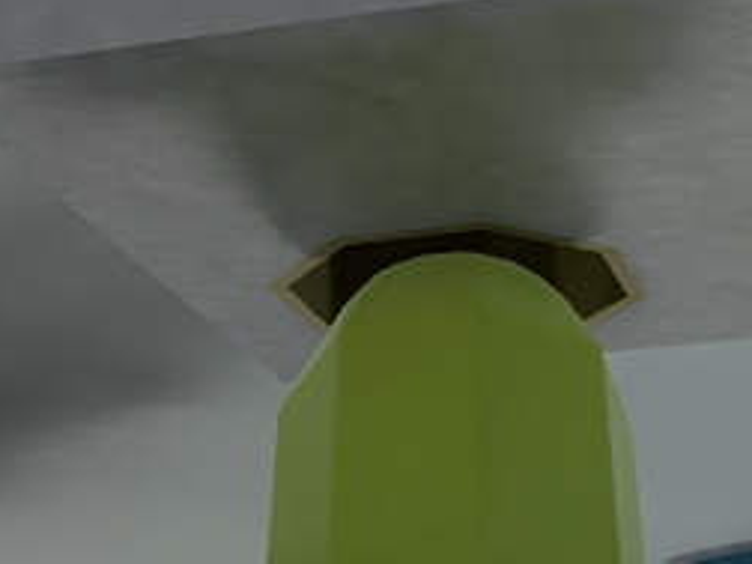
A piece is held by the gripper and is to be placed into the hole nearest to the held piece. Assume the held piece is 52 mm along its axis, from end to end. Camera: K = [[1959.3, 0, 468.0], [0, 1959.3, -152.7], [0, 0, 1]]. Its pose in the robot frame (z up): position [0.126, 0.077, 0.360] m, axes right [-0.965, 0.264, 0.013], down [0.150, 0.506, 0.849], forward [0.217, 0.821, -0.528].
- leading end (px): (455, 323)
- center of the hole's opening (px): (459, 291)
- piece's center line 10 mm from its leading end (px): (457, 466)
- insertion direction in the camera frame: [-0.01, -0.85, 0.53]
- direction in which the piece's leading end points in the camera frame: [-0.01, -0.59, 0.81]
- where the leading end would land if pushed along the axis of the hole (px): (455, 255)
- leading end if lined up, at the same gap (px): (459, 357)
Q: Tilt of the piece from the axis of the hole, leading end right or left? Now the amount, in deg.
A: 0 degrees
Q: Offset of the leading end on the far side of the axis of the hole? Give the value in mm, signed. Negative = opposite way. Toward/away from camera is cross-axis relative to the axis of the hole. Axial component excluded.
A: -6.5
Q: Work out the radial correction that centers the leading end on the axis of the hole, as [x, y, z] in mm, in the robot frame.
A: [1.5, 6.4, 0.0]
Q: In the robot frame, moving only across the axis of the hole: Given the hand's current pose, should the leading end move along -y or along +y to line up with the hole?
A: +y
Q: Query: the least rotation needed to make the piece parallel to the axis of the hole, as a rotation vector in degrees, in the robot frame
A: [-21, 6, 0]
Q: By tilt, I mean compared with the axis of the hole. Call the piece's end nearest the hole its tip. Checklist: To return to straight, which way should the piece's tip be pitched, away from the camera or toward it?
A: The tip should be pitched 22° toward the camera.
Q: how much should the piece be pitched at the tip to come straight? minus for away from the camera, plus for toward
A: +22°
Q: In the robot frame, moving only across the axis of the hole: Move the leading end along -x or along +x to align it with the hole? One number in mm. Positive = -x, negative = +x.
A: -1.5
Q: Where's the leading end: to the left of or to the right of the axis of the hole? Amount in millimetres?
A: 0.2 mm left
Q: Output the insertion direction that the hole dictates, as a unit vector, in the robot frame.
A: [0.00, 0.00, -1.00]
